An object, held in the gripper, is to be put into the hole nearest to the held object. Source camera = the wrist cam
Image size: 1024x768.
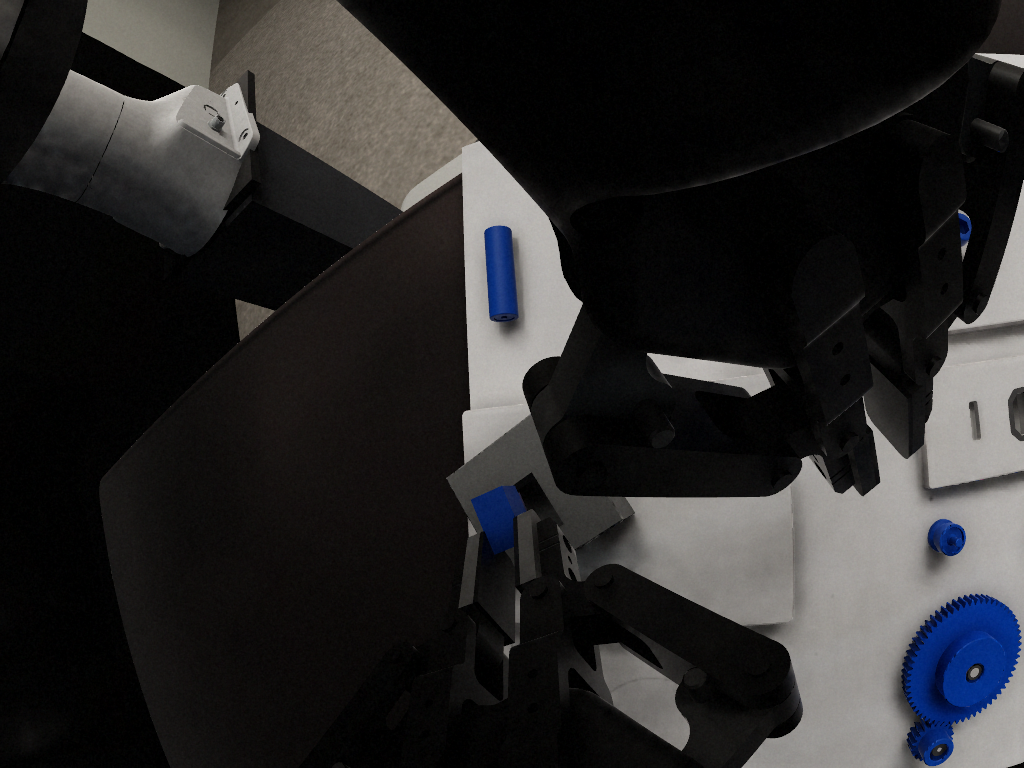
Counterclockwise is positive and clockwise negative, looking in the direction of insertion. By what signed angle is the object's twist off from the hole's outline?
-9°

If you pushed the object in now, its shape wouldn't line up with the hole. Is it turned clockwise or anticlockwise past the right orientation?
It's turned clockwise past it.

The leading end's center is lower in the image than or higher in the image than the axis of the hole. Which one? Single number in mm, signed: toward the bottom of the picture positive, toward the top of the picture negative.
1.6

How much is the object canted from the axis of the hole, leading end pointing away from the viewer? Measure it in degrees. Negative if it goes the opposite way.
9

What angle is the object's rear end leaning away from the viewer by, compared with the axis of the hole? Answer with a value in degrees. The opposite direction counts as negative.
-9
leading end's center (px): (518,516)
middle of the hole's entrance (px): (531,508)
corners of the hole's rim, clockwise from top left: (501,493), (531,472), (563,524), (531,544)
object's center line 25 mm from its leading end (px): (498,520)
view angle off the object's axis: 16°
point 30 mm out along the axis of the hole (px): (498,516)
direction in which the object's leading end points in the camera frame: [0.29, 0.19, 0.94]
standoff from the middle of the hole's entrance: 13.7 mm
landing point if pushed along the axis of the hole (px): (532,512)
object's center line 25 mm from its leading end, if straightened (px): (488,523)
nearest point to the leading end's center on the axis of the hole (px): (517,512)
